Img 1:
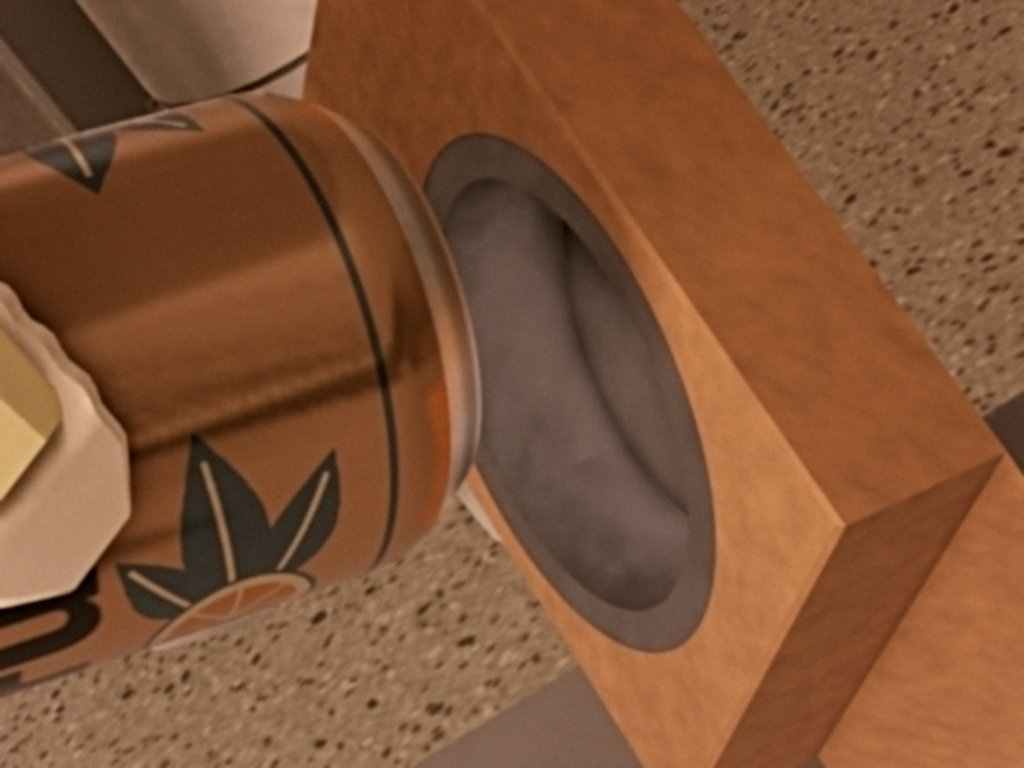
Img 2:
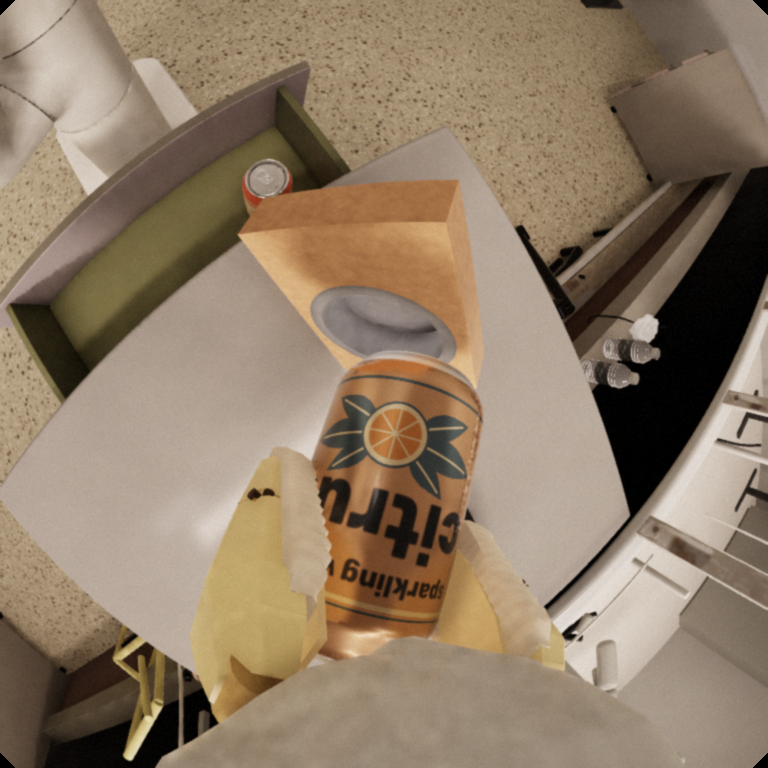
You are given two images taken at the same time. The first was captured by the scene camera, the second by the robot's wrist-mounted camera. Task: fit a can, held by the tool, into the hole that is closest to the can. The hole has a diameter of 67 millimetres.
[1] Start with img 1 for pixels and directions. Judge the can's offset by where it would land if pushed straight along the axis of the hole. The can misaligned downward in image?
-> No
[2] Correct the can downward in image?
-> Yes
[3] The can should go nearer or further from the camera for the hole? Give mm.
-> Further, 22 mm.
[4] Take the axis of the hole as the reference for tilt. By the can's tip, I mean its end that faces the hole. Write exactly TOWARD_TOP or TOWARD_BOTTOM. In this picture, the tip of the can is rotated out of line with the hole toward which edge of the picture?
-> TOWARD_BOTTOM
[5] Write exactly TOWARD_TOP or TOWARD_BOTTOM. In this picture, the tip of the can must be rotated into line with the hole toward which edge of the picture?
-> TOWARD_TOP
